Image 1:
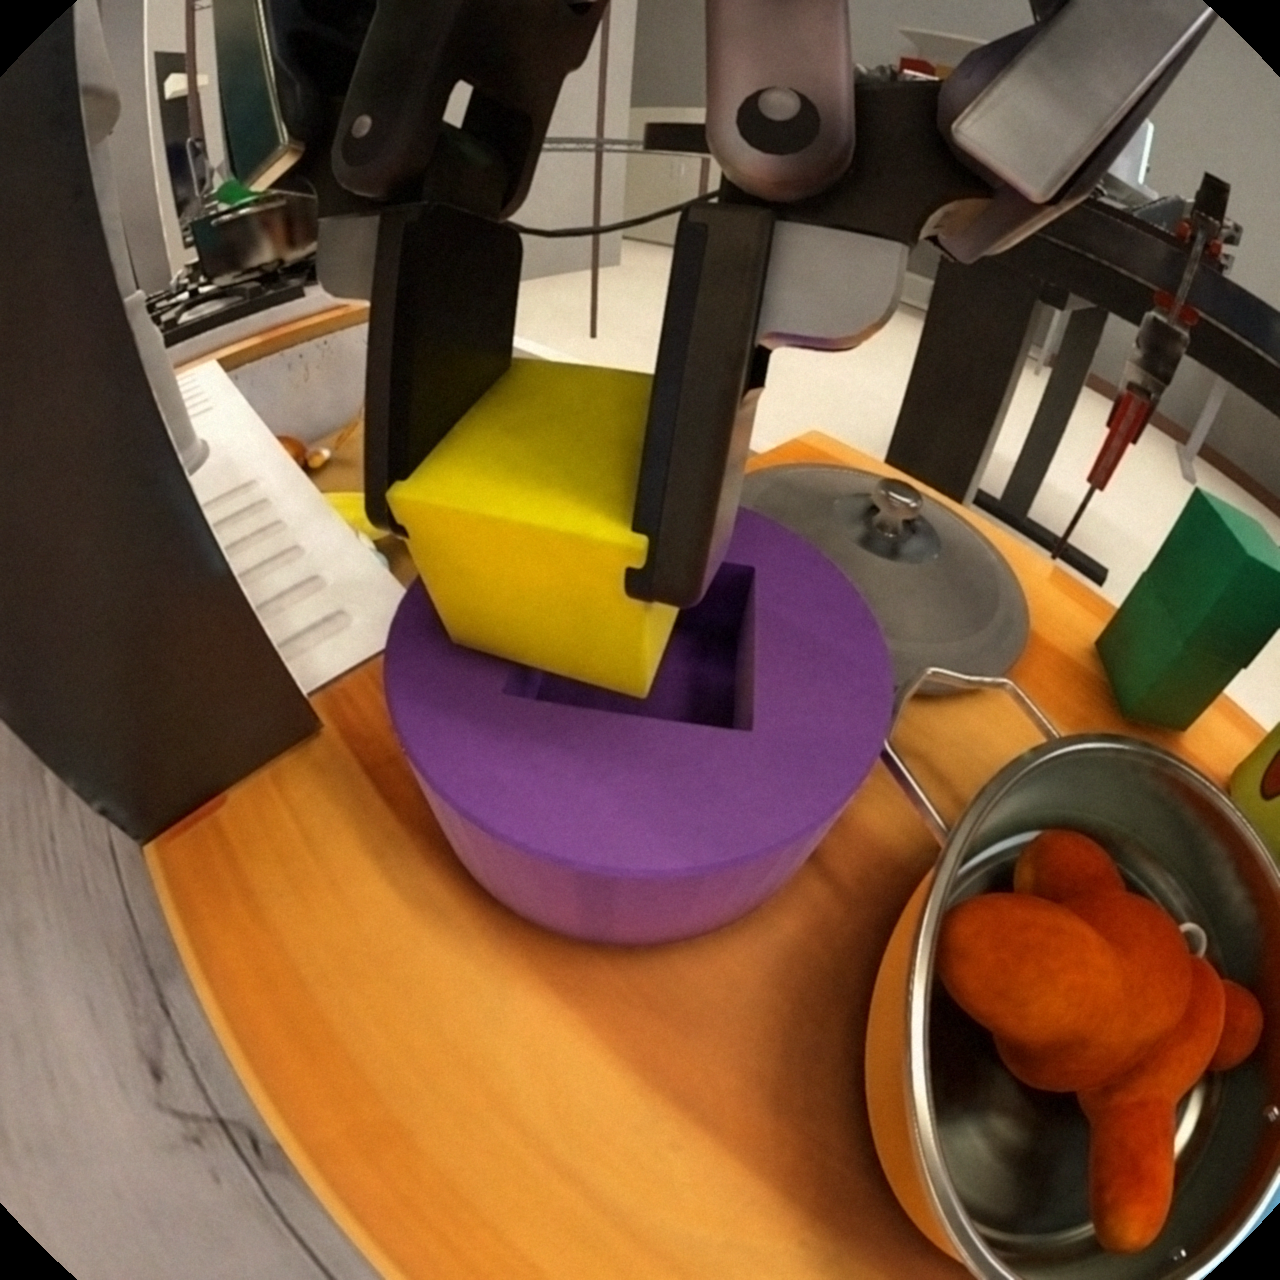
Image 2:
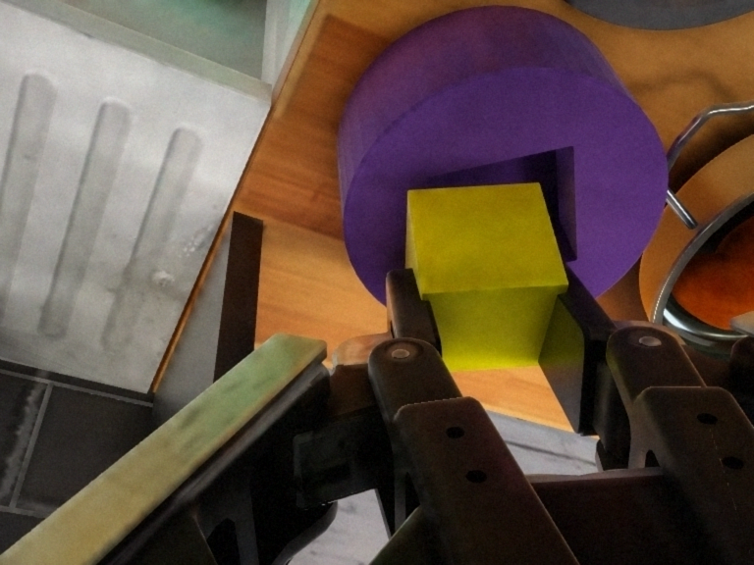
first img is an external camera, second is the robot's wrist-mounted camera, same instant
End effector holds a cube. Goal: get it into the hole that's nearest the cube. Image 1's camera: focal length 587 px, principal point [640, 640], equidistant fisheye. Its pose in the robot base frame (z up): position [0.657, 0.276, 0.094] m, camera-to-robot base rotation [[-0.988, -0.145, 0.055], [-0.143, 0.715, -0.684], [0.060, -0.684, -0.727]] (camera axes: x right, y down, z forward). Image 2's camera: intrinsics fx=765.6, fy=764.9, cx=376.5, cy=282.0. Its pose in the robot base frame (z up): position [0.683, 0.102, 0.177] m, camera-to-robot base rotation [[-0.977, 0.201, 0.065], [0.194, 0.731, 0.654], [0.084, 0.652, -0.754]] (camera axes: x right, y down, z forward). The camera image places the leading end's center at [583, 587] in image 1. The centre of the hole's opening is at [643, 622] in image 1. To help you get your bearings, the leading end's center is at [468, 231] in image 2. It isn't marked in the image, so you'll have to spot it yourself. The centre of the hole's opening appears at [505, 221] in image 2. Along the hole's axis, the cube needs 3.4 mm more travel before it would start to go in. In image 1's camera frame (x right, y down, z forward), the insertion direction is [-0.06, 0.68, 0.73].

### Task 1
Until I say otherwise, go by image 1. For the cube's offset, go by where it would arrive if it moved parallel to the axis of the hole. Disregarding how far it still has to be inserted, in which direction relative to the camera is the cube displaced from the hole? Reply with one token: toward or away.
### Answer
away
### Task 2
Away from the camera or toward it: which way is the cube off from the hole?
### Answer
away
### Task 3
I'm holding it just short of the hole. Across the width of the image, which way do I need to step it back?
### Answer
To the right.
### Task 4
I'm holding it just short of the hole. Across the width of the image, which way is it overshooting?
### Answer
To the left.
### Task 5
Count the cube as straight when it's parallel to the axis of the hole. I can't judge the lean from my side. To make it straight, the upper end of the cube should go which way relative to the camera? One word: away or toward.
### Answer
away
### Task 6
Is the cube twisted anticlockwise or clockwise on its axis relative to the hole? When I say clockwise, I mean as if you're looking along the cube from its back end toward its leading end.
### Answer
clockwise
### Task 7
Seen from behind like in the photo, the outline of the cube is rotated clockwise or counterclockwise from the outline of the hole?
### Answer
clockwise
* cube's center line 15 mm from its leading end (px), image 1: [572, 514]
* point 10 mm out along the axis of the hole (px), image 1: [648, 569]
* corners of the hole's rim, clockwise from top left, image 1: [561, 539], [755, 566], [753, 732], [501, 693]
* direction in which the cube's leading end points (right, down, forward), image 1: [0.01, 0.55, 0.84]
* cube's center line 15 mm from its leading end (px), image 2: [478, 282]
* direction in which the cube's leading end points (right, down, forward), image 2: [-0.07, -0.78, 0.62]
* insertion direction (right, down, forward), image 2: [-0.08, -0.65, 0.75]
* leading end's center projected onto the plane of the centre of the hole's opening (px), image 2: [465, 223]
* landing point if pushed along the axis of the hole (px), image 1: [583, 604]
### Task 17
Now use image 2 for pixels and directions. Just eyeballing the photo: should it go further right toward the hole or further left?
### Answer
It should go further right.
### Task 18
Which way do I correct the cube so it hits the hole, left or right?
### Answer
right
